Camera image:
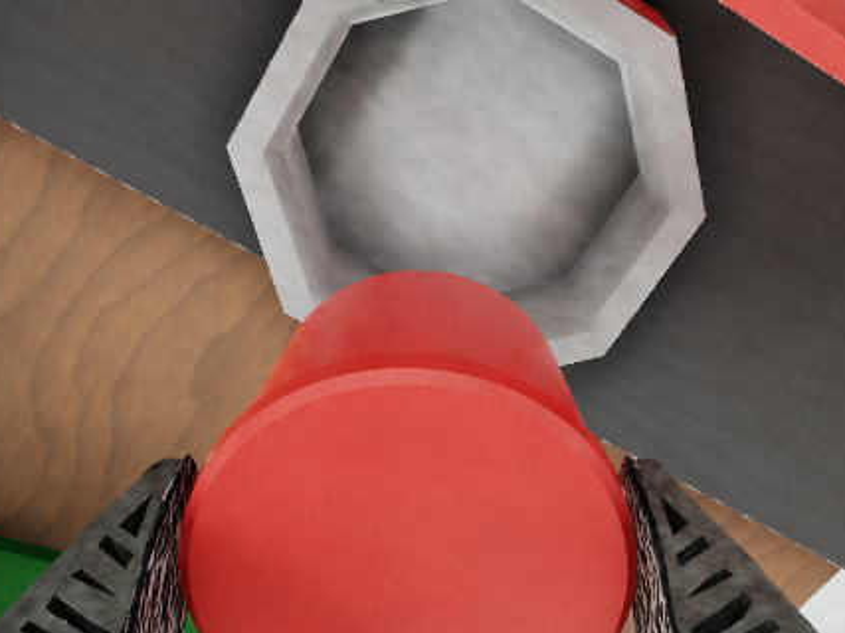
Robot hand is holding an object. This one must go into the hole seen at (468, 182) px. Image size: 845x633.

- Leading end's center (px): (420, 403)
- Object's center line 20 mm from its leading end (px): (414, 497)
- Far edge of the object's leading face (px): (416, 526)
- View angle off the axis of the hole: 19°
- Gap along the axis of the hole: 21.7 mm
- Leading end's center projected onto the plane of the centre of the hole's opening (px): (425, 320)
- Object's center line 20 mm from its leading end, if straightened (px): (413, 503)

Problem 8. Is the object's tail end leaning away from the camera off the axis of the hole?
No

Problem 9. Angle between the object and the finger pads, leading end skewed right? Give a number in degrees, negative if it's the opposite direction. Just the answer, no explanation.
0

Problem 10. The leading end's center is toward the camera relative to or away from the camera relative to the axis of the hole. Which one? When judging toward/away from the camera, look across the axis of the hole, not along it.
Away

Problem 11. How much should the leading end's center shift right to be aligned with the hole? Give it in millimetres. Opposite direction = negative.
+4.7

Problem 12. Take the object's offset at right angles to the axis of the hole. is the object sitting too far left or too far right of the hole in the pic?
too far left
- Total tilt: 2°
